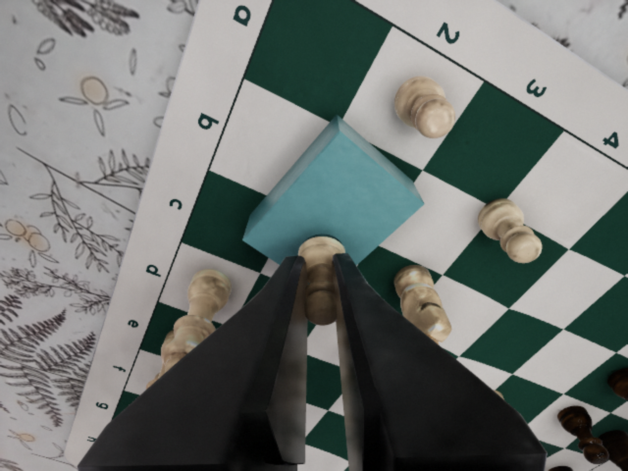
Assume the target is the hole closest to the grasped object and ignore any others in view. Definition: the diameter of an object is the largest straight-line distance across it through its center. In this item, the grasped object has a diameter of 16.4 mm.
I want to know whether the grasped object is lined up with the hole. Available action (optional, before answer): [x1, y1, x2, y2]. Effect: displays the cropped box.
[230, 170, 420, 360]
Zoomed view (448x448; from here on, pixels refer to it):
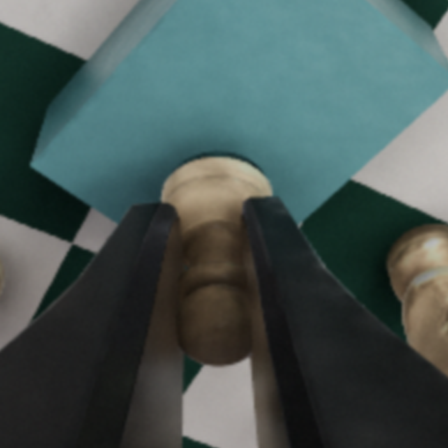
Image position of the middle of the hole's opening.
(217, 197)
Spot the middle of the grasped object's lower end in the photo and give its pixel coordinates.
(217, 197)
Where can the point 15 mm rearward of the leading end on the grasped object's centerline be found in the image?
(218, 274)
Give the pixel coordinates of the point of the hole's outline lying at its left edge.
(163, 198)
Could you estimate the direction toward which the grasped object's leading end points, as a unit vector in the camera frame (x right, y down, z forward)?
[0.01, -0.66, 0.75]
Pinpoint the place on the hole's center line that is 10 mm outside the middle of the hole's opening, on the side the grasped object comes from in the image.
(218, 234)
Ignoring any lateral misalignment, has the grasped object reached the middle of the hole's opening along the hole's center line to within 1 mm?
no
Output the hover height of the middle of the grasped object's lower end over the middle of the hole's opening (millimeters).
9.7
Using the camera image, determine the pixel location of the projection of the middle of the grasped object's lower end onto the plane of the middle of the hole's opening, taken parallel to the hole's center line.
(216, 162)
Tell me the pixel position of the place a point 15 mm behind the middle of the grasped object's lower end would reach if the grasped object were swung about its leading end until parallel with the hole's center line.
(218, 260)
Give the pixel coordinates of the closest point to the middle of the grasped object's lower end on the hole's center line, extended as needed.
(217, 233)
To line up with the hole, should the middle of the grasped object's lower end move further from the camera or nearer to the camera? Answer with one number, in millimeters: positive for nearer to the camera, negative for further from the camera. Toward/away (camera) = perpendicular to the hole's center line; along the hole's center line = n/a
-6.5
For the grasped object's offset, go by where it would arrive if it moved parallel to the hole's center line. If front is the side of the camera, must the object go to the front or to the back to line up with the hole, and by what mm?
To the back, 6.5 mm.
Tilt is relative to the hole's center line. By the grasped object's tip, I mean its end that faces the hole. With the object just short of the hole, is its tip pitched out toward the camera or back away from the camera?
Out toward the camera
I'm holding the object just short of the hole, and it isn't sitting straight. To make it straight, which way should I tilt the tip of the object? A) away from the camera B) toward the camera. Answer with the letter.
A
